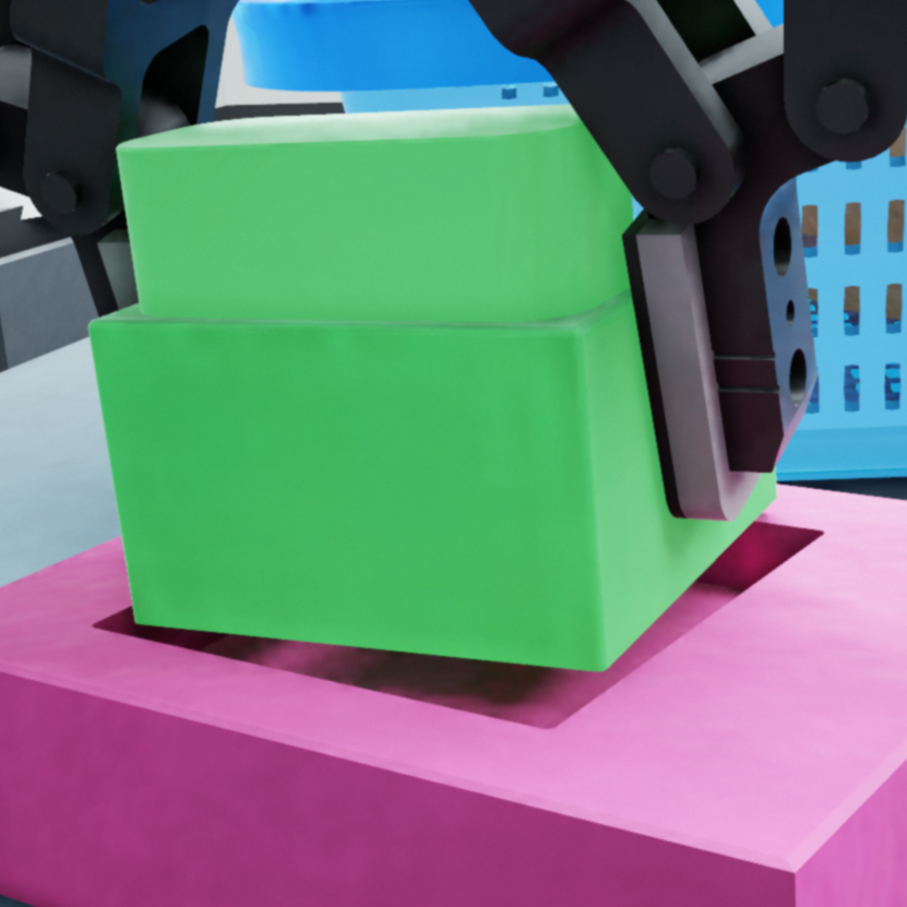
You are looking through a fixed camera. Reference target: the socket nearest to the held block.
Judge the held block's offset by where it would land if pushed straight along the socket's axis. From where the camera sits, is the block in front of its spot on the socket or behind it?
behind

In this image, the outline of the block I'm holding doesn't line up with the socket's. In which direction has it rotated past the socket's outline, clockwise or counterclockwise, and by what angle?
Counterclockwise, 9°.

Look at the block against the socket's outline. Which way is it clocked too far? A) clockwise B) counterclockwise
B

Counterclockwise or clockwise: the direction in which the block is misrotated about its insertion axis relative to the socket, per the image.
counterclockwise

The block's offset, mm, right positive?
1 mm

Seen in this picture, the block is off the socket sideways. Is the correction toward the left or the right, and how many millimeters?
Toward the left, 1 mm

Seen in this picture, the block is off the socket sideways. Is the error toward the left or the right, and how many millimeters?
Toward the right, 1 mm
